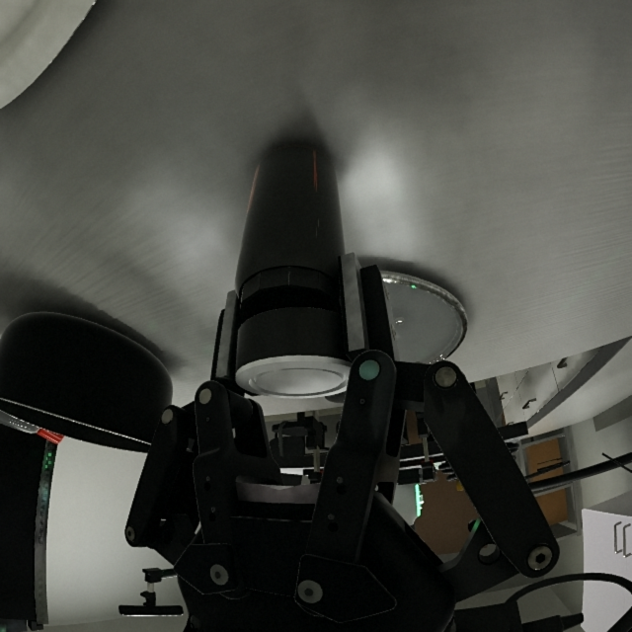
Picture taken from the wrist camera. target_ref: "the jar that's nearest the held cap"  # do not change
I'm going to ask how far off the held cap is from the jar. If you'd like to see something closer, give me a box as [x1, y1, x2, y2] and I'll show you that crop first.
[180, 250, 380, 450]
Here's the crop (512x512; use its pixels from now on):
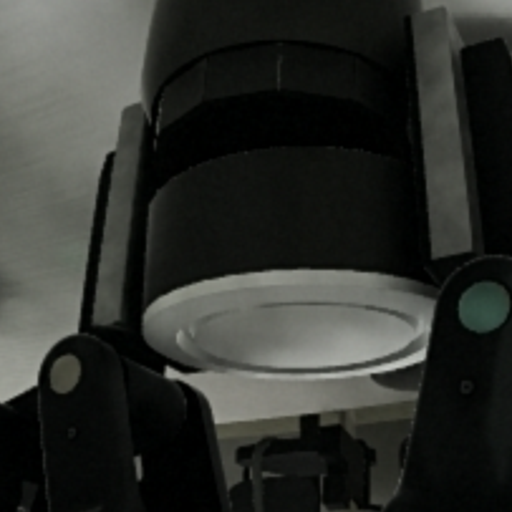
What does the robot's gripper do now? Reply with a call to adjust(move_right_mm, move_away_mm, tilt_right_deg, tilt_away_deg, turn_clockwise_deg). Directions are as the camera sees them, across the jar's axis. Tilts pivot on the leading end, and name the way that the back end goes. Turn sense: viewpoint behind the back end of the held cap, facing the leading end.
adjust(-2.6, -5.0, -1, -3, 0)
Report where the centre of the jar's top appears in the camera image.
(283, 169)
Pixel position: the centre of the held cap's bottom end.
(302, 222)
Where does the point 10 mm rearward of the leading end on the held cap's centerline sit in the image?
(303, 291)
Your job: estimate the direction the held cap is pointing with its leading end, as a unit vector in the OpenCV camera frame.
[-0.04, -0.88, 0.48]
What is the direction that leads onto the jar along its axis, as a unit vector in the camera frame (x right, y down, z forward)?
[-0.02, -0.86, 0.52]
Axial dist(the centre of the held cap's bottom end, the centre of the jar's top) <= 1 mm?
No
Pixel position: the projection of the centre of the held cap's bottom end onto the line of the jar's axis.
(283, 204)
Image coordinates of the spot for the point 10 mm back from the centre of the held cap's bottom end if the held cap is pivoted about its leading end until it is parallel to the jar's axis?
(301, 290)
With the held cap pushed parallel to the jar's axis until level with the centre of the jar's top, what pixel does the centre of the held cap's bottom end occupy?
(302, 188)
